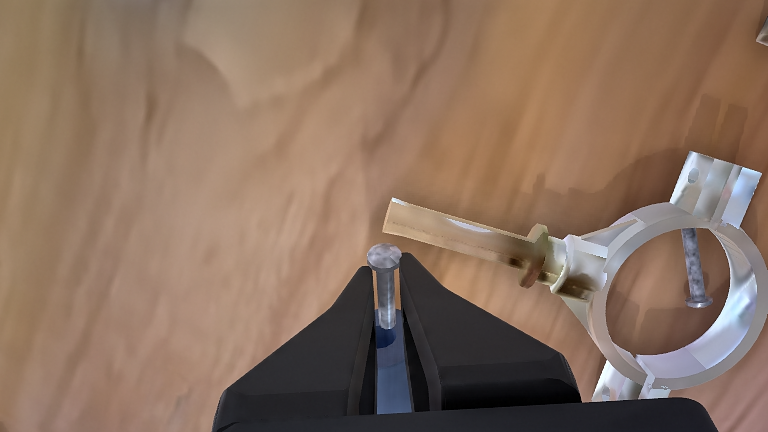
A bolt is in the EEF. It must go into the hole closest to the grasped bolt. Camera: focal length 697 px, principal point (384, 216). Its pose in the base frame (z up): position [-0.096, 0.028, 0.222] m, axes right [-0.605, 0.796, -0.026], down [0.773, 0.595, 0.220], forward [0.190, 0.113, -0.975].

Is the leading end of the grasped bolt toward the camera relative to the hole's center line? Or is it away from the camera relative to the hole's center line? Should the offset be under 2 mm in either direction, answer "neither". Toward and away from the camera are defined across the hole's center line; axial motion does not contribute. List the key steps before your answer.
Leading end at (387, 322), hole at (380, 336)
Gap along the axis ≈ 8.5 mm
Pushed straight in, it lands at (392, 344)
Its miss has a component of 10.3 px toward the camera
Scale that way ≈ 2.62 px/mm
Offset = 10.3 / 2.62 = 3.9 mm
Answer: Toward
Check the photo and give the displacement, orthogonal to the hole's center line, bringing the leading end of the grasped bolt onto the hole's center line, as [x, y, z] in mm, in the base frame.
[1.3, -3.1, -3.3]
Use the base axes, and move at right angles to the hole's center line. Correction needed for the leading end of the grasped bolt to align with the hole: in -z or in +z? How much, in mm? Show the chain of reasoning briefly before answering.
Move right ≈ -2.6 mm, along [-0.76, 0.64, -0.11]
Move away from the camera ≈ 3.9 mm, along [-0.18, -0.37, -0.91]
z: -2.6 × -0.11 + 3.9 × -0.91 = -3.3 mm
Answer: -z, 3.3 mm
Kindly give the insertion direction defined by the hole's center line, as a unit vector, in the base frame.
[0.62, 0.67, -0.40]
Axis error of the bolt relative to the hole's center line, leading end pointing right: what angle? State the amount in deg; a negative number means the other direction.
-6
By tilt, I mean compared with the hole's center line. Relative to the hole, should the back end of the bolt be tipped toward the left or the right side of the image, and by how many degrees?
Toward the left side, 6 degrees
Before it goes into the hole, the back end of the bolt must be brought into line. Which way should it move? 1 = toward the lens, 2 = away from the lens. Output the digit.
2
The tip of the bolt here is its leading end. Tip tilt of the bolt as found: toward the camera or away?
As found, the tip is tilted 9° away from the camera.
